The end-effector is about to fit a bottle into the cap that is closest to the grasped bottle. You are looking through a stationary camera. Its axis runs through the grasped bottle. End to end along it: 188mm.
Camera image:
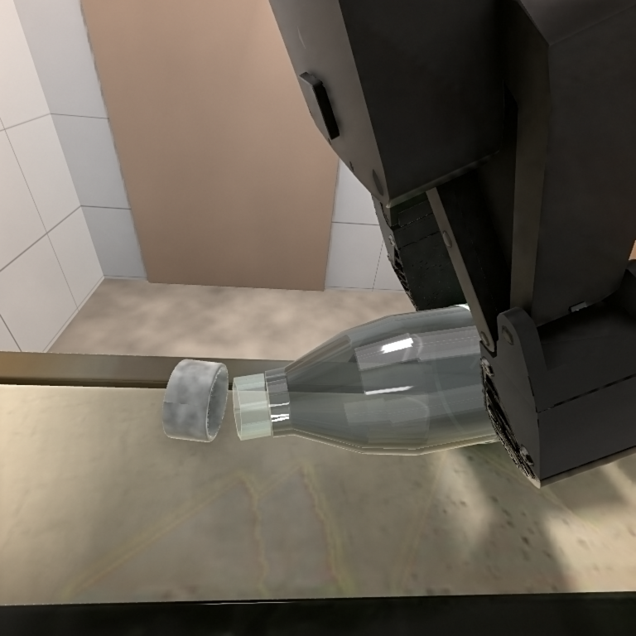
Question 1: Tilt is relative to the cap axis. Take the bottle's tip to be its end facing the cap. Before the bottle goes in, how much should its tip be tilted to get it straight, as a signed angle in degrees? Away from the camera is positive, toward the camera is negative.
+5°
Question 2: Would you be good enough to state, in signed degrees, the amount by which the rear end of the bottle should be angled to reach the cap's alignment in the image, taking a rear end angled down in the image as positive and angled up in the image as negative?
+15°
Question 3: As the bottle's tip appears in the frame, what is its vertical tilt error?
Tip tilted down
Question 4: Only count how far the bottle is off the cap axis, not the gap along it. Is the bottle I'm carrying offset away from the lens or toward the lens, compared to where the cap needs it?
It's offset away from the lens.
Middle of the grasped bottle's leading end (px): (237, 408)
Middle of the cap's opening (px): (218, 402)
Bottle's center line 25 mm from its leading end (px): (301, 398)
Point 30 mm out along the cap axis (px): (297, 411)
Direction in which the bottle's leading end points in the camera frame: [-0.98, 0.13, -0.14]
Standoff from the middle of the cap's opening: 6.9 mm
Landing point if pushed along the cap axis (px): (219, 406)
